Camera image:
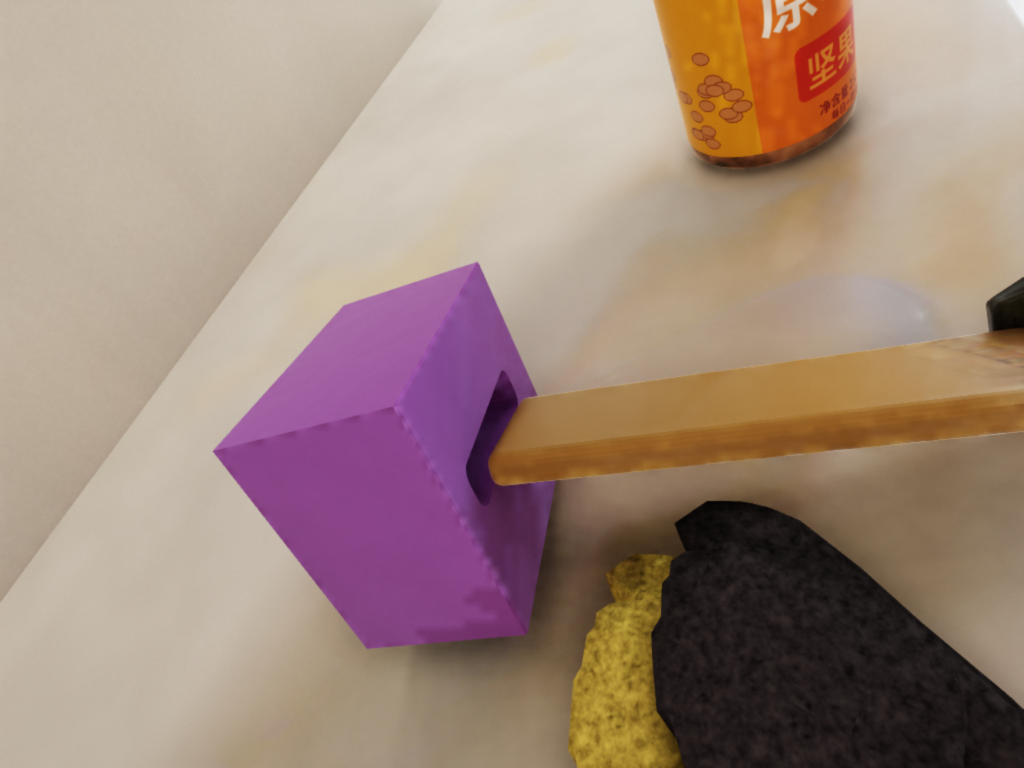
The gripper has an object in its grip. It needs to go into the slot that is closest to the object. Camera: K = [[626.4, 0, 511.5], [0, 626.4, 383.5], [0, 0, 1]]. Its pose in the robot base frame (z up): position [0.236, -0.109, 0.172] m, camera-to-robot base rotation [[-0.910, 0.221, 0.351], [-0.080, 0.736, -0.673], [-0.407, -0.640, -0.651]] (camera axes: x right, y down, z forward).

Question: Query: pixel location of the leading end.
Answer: (506, 438)
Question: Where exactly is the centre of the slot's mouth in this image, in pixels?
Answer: (495, 432)
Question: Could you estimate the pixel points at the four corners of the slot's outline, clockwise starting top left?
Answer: (502, 365), (519, 401), (485, 513), (463, 472)
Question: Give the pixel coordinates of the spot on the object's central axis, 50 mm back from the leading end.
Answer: (689, 415)
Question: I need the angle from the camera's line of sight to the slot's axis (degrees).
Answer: 67.0°
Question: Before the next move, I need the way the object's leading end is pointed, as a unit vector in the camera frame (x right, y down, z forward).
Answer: [-0.95, 0.14, 0.27]
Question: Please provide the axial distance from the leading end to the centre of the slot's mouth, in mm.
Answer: 2.2 mm
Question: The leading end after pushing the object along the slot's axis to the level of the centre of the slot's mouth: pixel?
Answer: (499, 439)
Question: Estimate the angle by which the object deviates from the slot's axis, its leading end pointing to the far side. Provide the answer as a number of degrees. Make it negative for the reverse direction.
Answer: -5.5
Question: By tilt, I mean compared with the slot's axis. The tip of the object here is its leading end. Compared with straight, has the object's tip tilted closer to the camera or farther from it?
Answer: Closer to the camera.
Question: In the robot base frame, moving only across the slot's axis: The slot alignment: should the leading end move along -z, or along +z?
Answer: +z
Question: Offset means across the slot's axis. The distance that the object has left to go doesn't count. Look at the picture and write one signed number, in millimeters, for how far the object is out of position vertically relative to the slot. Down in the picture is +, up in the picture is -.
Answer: +2.4 mm
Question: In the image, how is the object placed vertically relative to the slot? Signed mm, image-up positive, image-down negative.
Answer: -2.4 mm
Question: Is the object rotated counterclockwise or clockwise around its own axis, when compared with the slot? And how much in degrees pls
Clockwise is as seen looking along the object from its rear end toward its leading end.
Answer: clockwise, 13.9°
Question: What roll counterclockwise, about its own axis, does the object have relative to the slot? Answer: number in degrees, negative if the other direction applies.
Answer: -13.9
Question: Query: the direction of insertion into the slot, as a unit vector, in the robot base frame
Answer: [1.00, 0.00, 0.00]
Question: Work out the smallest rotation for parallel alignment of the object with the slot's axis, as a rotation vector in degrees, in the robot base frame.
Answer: [0, 7, 0]
